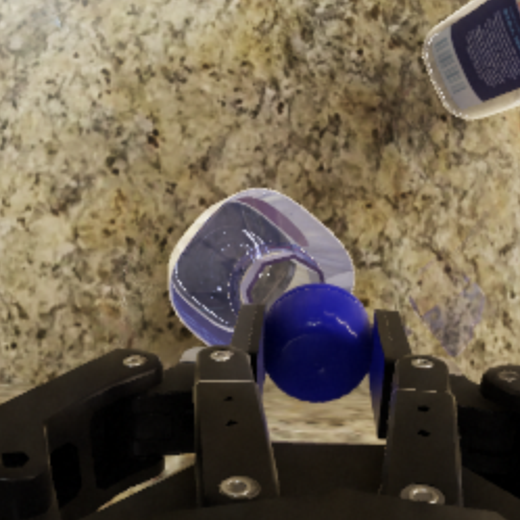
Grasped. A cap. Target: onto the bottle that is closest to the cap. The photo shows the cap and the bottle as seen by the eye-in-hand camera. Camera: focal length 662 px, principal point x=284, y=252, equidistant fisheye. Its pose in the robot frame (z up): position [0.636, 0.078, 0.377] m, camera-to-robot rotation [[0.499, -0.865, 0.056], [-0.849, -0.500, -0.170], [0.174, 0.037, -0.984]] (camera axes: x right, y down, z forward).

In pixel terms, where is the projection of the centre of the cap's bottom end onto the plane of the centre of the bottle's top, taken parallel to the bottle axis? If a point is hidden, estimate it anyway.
x=309, y=321

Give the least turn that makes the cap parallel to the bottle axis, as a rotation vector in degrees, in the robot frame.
[-2, 26, 0]

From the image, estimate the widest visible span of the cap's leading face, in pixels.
104 px

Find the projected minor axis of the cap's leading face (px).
88 px

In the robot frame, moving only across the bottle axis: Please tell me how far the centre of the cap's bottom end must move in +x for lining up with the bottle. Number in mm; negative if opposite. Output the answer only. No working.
3.5

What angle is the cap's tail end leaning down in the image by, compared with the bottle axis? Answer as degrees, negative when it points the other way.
23

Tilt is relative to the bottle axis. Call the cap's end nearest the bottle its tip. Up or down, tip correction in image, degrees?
Down 23°

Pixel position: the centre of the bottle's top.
x=288, y=296

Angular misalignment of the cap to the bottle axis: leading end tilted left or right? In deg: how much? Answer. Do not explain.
Right, 11 degrees

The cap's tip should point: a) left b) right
a

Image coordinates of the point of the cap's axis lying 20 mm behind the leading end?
x=317, y=365

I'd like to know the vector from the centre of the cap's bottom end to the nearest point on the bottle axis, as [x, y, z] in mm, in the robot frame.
[3.5, 9.9, 0.0]

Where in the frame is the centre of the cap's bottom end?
x=317, y=326

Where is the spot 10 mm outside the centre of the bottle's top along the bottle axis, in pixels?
x=294, y=300

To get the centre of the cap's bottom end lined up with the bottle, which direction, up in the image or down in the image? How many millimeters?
Up, 8.0 mm

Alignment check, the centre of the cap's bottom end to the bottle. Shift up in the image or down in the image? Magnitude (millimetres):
Up, 8.0 mm

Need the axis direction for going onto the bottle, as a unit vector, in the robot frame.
[0.00, 0.00, -1.00]

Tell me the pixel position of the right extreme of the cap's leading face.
x=368, y=330

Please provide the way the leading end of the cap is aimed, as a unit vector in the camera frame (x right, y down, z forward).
[0.04, -0.43, 0.90]

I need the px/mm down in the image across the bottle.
3.2
